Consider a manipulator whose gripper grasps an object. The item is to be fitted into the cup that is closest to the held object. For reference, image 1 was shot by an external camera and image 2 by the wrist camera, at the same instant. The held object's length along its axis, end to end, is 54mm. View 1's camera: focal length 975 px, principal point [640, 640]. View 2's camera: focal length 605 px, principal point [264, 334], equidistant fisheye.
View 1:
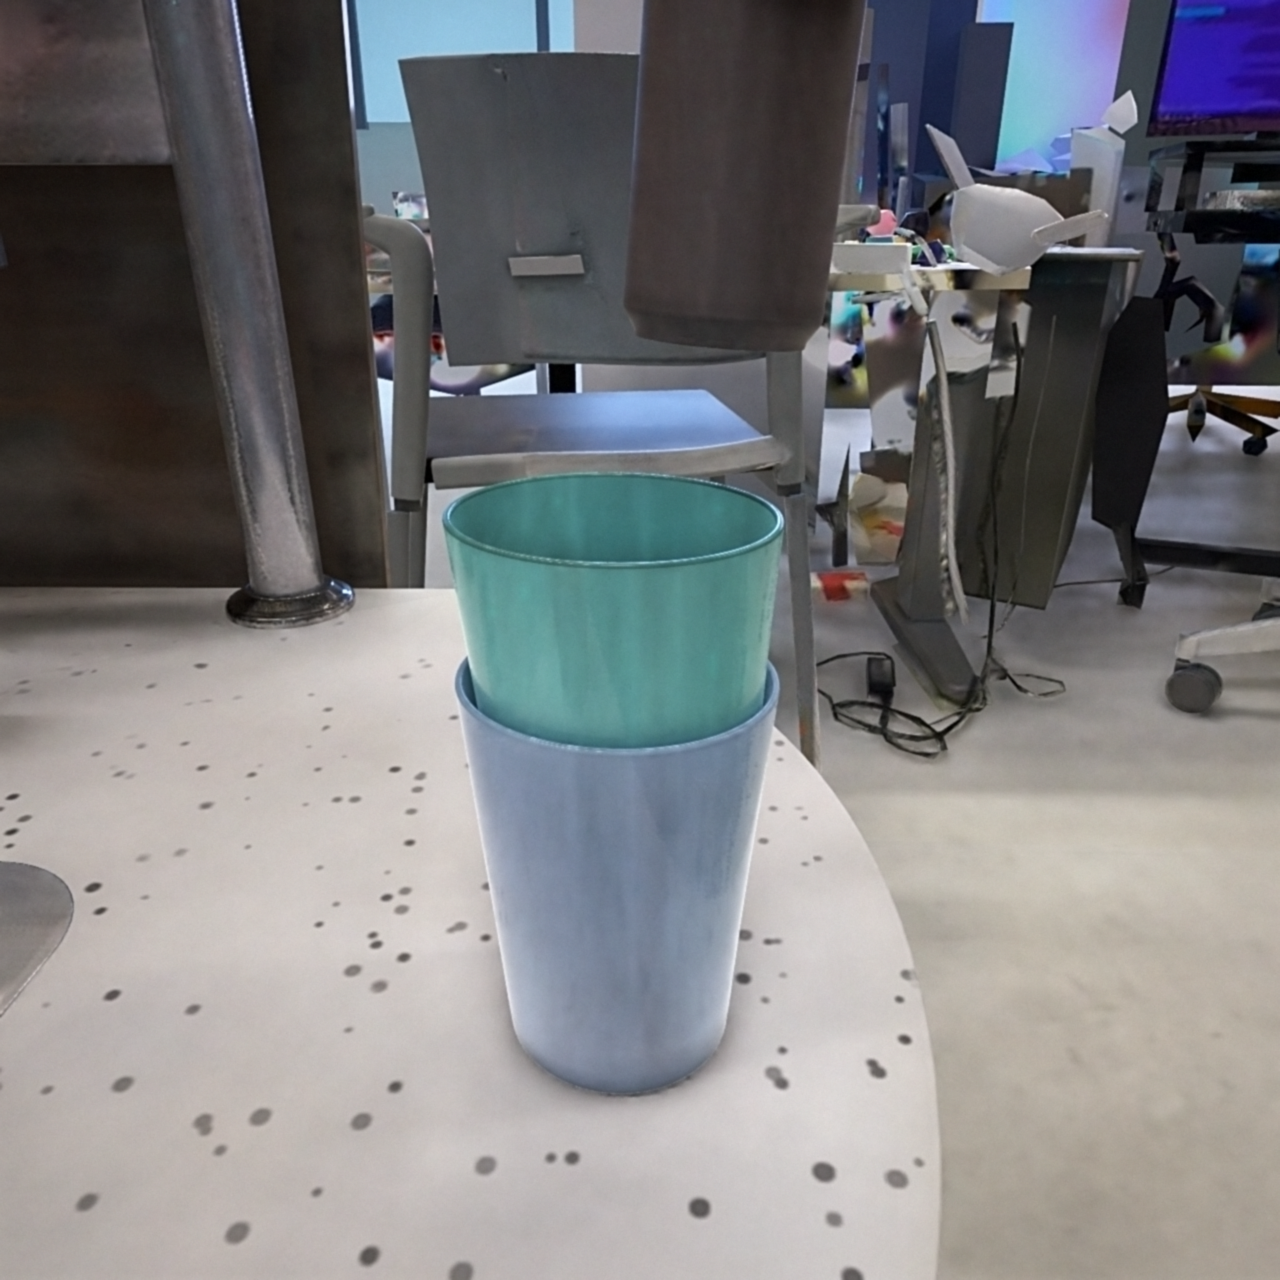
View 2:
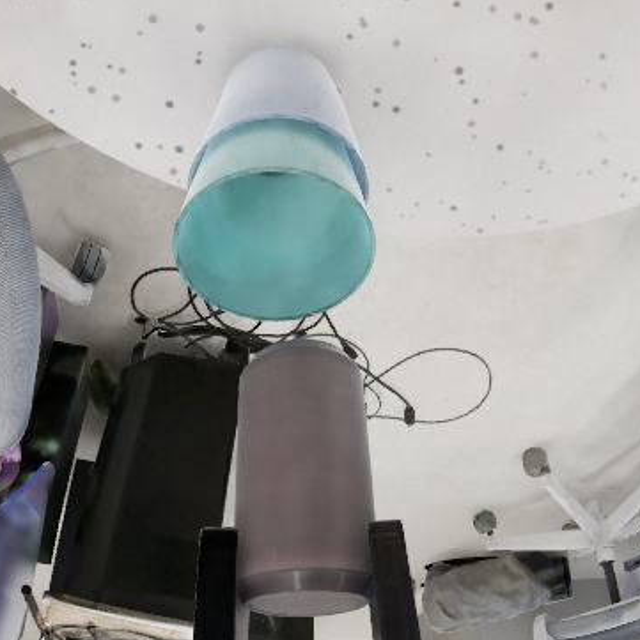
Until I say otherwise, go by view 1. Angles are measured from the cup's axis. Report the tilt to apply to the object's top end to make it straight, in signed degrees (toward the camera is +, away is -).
+2.0°
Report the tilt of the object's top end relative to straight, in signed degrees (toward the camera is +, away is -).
-2.0°
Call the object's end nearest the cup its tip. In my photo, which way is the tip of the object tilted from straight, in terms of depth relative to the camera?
Toward the camera
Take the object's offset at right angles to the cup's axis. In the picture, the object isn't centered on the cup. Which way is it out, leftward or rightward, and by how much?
Rightward, 14 mm
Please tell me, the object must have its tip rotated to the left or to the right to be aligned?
To the right.
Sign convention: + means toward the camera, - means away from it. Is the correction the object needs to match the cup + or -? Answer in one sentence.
The correction is +.
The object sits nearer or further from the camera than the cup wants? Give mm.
Further, 10 mm.
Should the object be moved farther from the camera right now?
No
